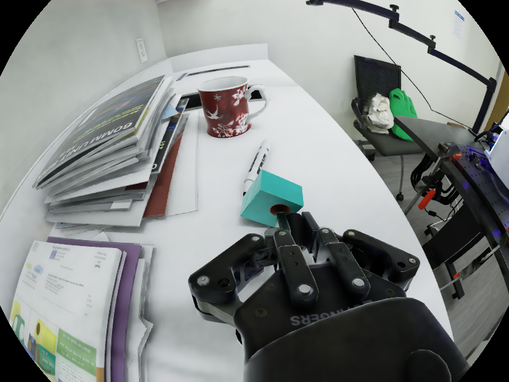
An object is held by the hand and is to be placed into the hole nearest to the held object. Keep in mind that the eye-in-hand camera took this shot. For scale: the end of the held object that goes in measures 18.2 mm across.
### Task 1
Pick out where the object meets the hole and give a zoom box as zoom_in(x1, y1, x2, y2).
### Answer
zoom_in(240, 160, 340, 260)
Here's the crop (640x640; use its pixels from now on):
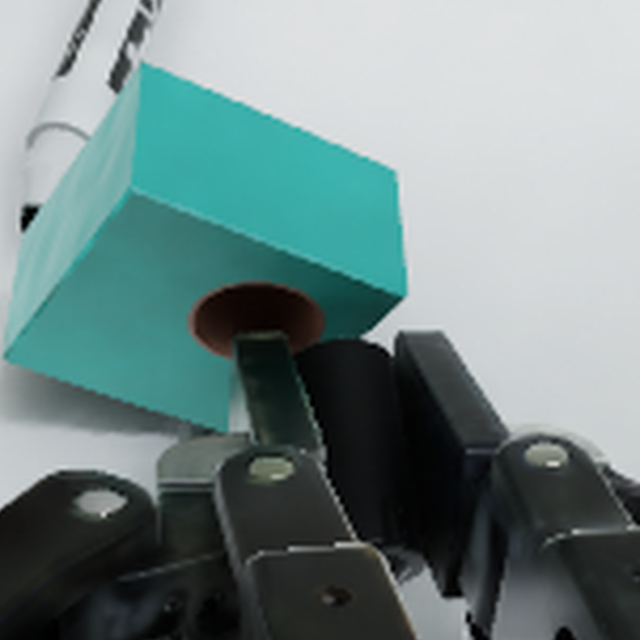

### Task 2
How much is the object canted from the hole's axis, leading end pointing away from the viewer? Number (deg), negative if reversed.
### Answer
-4.7

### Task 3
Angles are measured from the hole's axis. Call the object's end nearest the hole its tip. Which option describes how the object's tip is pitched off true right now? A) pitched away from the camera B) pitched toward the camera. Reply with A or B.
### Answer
B

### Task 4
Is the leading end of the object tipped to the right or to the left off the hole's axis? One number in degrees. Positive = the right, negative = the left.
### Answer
-4.8

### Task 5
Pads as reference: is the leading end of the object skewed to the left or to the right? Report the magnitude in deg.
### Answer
Left, 0.3°

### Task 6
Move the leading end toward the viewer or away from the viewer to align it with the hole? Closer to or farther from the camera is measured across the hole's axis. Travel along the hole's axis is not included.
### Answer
Toward

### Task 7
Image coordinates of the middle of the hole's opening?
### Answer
(256, 323)

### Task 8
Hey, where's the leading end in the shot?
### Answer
(337, 366)

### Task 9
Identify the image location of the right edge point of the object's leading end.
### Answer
(393, 360)

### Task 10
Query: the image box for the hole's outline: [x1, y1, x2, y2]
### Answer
[193, 284, 319, 360]

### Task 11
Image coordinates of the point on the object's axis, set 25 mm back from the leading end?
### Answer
(356, 524)

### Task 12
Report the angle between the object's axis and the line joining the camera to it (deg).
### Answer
60.2°

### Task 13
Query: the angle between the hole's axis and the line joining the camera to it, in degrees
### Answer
53.2°

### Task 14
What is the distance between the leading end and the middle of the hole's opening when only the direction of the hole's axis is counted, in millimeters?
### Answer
6.1 mm

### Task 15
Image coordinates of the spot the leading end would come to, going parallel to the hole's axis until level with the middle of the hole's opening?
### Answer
(336, 332)

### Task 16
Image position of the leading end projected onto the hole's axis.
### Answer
(256, 357)
